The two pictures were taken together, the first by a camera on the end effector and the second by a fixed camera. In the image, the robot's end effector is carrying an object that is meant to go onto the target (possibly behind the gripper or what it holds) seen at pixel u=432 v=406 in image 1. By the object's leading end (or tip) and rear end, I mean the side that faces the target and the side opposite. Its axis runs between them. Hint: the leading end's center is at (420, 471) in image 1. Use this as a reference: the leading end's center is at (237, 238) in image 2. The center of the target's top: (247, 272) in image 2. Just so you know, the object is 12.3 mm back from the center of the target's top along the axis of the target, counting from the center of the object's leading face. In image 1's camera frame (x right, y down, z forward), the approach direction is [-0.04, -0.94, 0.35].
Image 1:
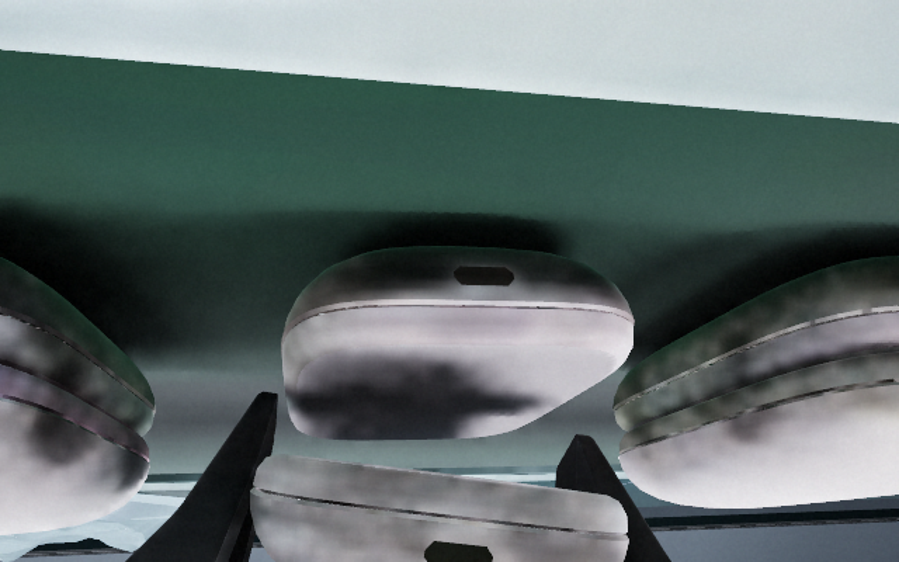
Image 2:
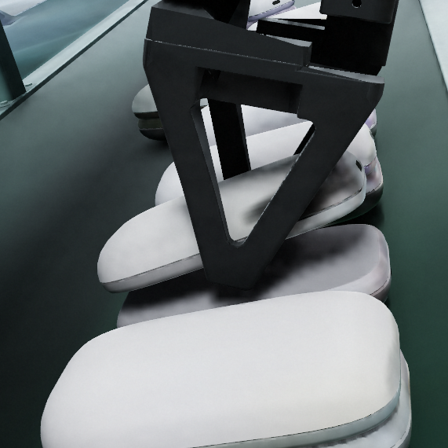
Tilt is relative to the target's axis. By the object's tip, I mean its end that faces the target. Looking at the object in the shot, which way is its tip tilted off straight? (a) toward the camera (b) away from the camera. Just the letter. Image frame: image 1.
a

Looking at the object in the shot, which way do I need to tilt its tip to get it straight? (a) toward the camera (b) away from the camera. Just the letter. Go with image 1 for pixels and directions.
b

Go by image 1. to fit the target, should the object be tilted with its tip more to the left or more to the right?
left

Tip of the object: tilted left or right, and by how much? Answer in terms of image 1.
Right by 9°
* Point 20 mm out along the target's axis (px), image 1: (436, 513)
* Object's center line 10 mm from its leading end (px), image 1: (413, 526)
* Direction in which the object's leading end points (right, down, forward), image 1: [0.12, -0.96, 0.25]
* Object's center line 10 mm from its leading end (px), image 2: (226, 211)
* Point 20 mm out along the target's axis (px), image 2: (231, 220)
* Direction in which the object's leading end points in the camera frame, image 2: [0.39, 0.91, 0.13]
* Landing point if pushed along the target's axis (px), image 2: (247, 269)
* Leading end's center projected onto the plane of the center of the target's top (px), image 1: (419, 406)

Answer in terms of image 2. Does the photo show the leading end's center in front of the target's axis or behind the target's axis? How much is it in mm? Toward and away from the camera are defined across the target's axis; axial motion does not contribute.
2.7 mm behind

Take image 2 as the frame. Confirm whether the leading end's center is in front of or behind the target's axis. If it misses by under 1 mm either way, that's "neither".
Behind
